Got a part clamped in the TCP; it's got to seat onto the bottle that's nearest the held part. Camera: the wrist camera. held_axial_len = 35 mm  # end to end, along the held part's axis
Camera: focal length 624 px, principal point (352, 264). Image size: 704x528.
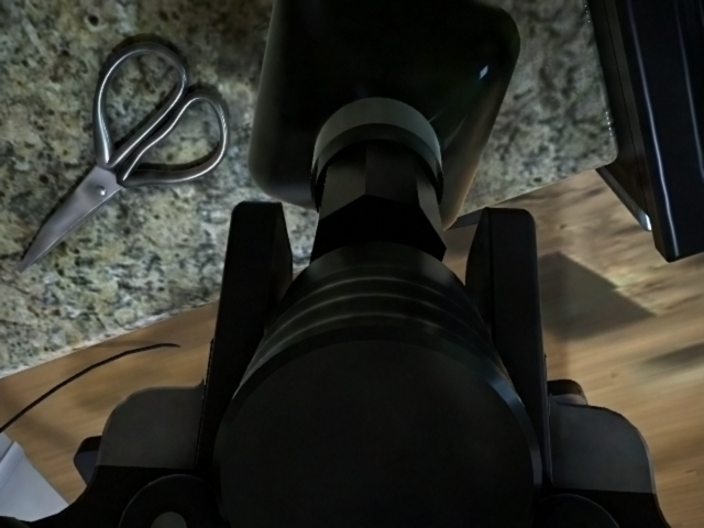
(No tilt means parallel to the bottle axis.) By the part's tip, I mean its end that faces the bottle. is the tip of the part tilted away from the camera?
yes
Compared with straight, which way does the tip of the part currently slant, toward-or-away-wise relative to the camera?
Away from the camera
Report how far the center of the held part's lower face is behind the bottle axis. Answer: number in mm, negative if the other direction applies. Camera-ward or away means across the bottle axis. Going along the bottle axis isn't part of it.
-0.2
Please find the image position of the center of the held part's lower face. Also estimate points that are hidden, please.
(377, 343)
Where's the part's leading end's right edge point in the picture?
(482, 343)
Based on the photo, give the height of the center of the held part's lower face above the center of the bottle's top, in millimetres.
26.1
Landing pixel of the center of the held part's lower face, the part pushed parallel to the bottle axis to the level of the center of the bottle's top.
(376, 256)
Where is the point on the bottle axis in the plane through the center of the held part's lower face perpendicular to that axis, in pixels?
(377, 344)
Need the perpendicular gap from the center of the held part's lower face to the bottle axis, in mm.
0.2
